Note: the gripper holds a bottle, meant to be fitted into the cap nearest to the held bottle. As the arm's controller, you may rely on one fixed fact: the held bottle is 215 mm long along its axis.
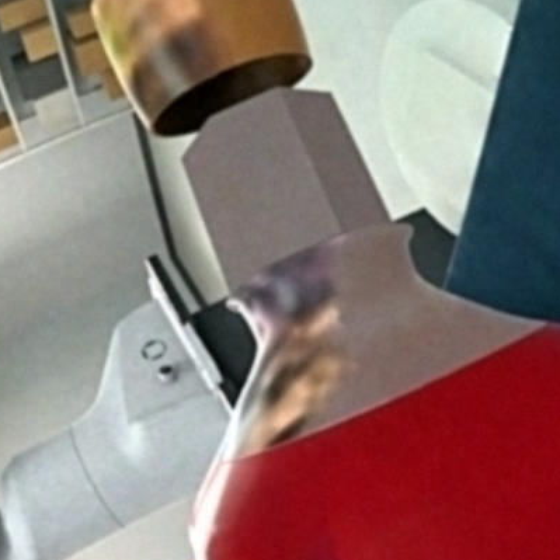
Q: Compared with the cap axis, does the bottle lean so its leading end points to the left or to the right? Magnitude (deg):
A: Right, 1°
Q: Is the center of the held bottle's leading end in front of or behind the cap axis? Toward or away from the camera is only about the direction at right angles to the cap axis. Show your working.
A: Leading end at (261, 137), cap at (231, 97)
Gap along the axis ≈ 8.6 mm
Pushed straight in, it lands at (239, 87)
Its miss has a component of 6.2 px toward the viewer
Scale that way ≈ 1.85 px/mm
Offset = 6.2 / 1.85 = 3.4 mm
=> In front
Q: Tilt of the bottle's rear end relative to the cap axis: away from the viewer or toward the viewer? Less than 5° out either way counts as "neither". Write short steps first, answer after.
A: If it were straight, the bottle would be seen about 78° from end-on
It's seen about 63° from end-on
Its rear end leans 78 - 63 = 15° toward the viewer, so its leading end points away from the viewer
=> Toward
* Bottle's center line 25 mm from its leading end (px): (326, 289)
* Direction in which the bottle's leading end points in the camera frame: [-0.39, -0.92, 0.11]
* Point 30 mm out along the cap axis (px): (308, 271)
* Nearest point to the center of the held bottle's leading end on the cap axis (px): (252, 145)
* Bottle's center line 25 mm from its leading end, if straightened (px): (329, 290)
